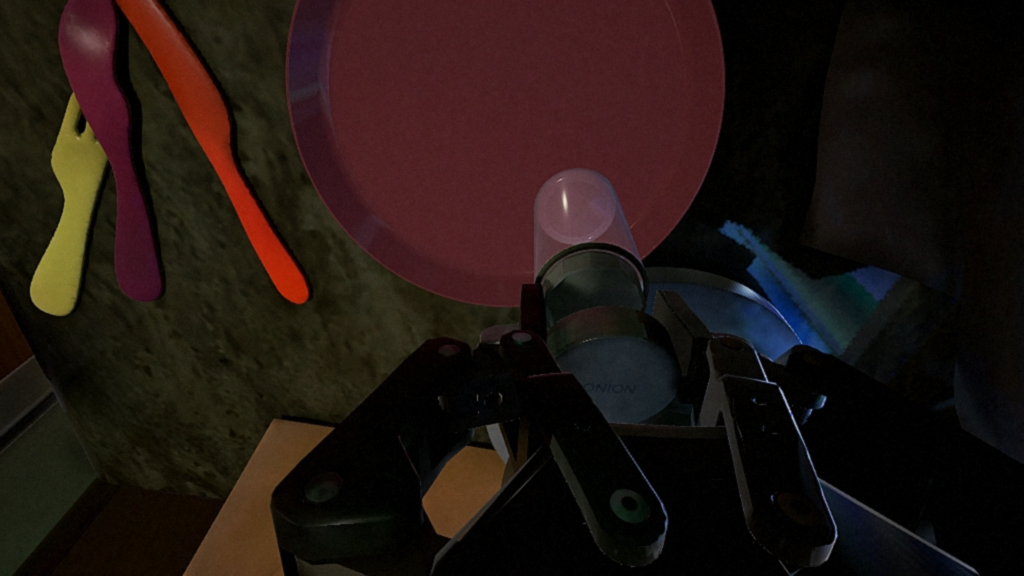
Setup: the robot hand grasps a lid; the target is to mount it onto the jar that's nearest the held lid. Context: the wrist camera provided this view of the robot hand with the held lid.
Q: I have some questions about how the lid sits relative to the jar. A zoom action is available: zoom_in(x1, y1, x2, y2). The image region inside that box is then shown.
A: zoom_in(490, 230, 720, 460)
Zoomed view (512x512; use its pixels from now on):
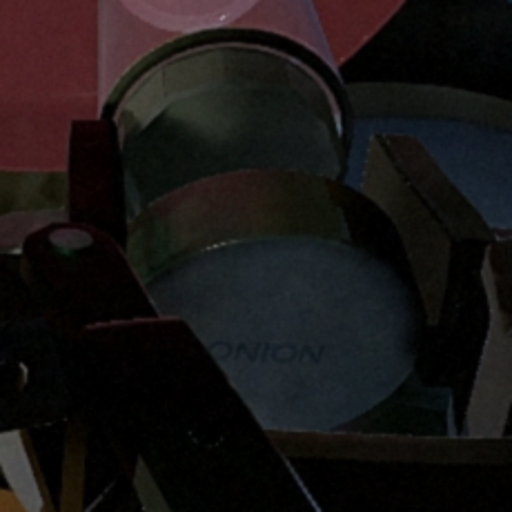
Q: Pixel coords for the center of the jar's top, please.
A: [229, 176]
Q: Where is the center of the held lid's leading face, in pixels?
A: [250, 280]
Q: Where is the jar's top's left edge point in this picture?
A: [116, 195]
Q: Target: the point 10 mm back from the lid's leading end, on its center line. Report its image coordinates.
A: [260, 334]
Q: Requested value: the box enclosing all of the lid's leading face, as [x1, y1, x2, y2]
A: [101, 167, 404, 375]
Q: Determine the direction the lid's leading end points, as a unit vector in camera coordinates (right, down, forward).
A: [0.01, -0.63, 0.78]
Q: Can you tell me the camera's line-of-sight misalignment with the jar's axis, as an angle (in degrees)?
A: 37°
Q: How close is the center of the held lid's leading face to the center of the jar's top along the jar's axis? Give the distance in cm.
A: 2.3 cm
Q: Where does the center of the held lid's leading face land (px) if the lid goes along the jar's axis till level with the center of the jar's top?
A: [233, 184]
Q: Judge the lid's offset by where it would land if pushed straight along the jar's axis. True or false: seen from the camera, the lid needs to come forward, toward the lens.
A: True
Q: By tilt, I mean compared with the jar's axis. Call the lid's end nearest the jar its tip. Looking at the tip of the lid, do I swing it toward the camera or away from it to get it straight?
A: Away
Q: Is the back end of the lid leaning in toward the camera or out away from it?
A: away
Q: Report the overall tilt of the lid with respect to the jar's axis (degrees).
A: 5°
